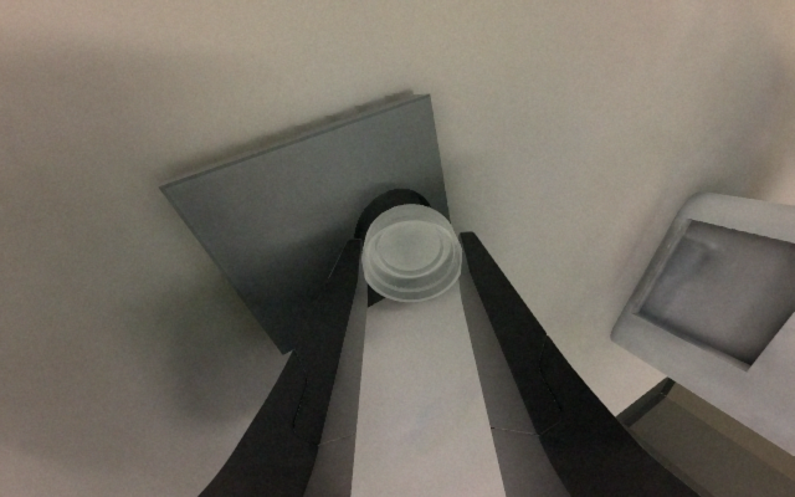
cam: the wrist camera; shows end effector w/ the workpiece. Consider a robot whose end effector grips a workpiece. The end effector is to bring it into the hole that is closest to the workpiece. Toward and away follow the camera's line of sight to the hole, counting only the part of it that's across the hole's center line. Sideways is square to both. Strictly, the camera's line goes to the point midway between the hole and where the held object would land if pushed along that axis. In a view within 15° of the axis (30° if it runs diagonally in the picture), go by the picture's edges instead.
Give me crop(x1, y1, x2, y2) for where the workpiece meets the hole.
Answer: crop(330, 150, 500, 320)
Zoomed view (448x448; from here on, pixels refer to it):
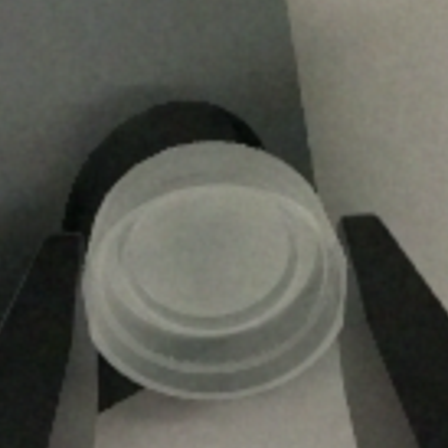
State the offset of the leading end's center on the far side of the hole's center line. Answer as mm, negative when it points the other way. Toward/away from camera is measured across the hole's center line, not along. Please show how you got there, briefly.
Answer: Leading end at (209, 246), hole at (175, 218)
Gap along the axis ≈ 10.5 mm
Pushed straight in, it lands at (171, 217)
Its miss has a component of 3.7 px toward the camera
Scale that way ≈ 5.99 px/mm
Offset = 3.7 / 5.99 = 0.6 mm
=> -0.6
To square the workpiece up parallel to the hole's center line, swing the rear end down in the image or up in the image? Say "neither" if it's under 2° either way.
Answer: Up
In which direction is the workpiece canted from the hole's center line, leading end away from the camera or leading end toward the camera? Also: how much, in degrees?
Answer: Away, 15°
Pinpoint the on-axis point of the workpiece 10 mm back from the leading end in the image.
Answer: (214, 294)
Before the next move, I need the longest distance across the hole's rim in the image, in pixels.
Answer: 236 px
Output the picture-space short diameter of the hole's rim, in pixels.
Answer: 194 px
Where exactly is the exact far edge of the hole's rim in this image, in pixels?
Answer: (245, 271)
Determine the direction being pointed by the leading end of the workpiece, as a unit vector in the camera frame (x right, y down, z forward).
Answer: [-0.02, -0.56, 0.83]
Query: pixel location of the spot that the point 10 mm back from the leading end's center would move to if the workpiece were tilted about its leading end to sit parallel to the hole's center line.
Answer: (253, 279)
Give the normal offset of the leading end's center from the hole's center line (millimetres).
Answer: 0.7 mm
